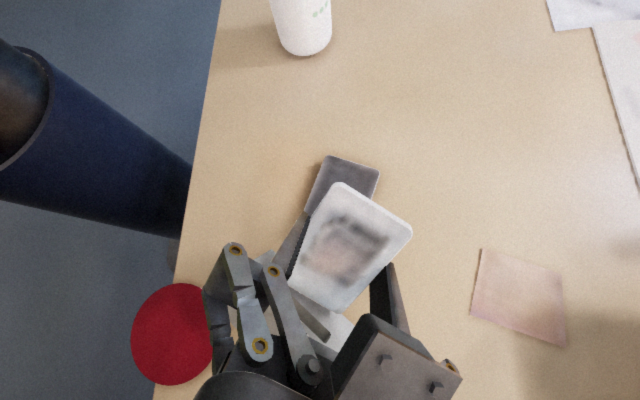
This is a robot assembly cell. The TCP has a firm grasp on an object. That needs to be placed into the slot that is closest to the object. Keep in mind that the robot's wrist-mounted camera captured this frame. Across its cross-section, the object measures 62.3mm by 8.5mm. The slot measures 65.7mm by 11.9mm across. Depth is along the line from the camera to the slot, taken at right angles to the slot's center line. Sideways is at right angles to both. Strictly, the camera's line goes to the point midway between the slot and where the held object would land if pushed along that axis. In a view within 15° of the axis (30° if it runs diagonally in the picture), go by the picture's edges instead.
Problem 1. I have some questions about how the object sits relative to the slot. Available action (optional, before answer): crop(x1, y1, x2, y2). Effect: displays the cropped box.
crop(200, 170, 410, 380)
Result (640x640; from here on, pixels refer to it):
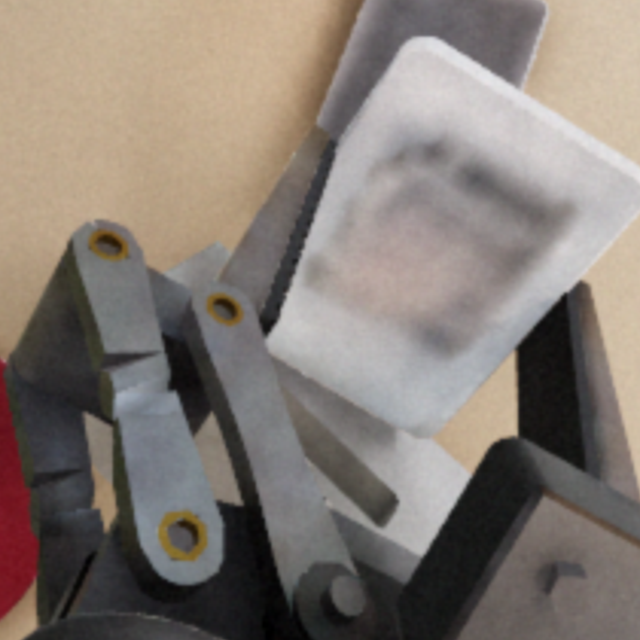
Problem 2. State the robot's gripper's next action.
Turn the object 19 deg clockwise, as seen from its rear end. Shift the object 0.0097 m toward the viewer. Then push it straight in.
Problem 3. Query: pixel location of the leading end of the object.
x=326, y=376
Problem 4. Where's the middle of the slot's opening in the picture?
x=294, y=420
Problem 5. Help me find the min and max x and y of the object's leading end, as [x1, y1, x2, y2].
[227, 315, 420, 438]
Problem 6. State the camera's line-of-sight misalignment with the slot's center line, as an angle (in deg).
45 deg
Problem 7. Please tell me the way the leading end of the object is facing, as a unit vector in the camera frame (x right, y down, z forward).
[-0.51, 0.76, 0.41]
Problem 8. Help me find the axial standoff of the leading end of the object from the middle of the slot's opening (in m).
0.0092 m
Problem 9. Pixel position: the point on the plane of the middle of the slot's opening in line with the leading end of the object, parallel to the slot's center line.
x=310, y=398
